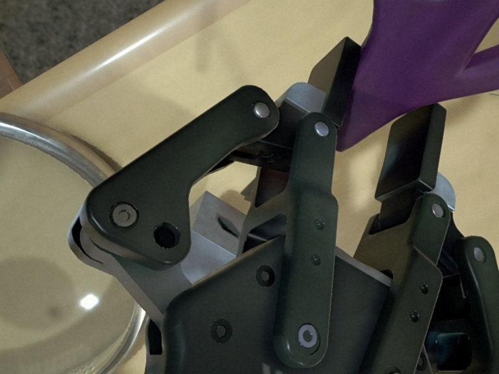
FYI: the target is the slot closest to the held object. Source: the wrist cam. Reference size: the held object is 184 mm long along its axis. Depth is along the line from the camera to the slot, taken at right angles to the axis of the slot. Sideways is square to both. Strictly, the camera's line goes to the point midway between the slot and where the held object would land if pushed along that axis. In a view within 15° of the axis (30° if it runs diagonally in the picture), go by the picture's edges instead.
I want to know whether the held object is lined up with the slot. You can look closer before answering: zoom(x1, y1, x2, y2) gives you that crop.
zoom(180, 160, 280, 260)
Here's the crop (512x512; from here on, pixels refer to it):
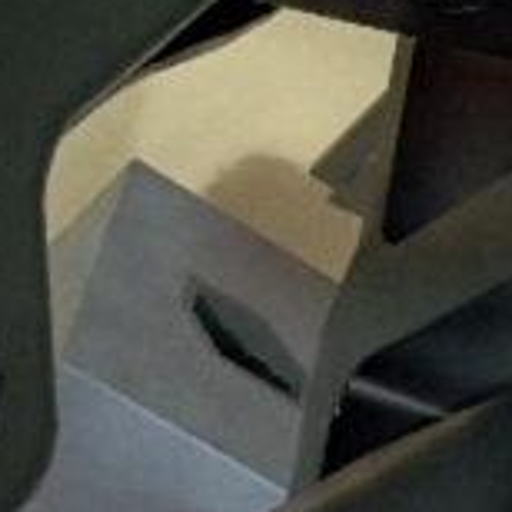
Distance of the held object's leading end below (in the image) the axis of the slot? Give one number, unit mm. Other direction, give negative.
-4.7
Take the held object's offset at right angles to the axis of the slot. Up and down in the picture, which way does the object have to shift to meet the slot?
Down
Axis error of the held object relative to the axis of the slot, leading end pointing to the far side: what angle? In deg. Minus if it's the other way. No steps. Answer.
+9.5
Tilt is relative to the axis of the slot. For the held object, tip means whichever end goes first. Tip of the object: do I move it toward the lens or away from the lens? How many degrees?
Toward the lens, 9.5°
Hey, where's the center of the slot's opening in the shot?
x=248, y=342
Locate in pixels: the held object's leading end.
x=343, y=198
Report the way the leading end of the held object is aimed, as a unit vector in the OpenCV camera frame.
[-0.47, 0.43, 0.77]
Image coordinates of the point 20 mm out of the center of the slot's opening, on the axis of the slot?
x=354, y=251
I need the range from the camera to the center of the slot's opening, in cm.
25.6 cm
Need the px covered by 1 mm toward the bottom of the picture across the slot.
9.5
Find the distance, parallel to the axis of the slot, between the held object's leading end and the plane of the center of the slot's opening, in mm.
21.7 mm
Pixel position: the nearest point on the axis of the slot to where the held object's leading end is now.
x=364, y=243
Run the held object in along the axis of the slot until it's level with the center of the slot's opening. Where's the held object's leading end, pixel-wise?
x=230, y=300
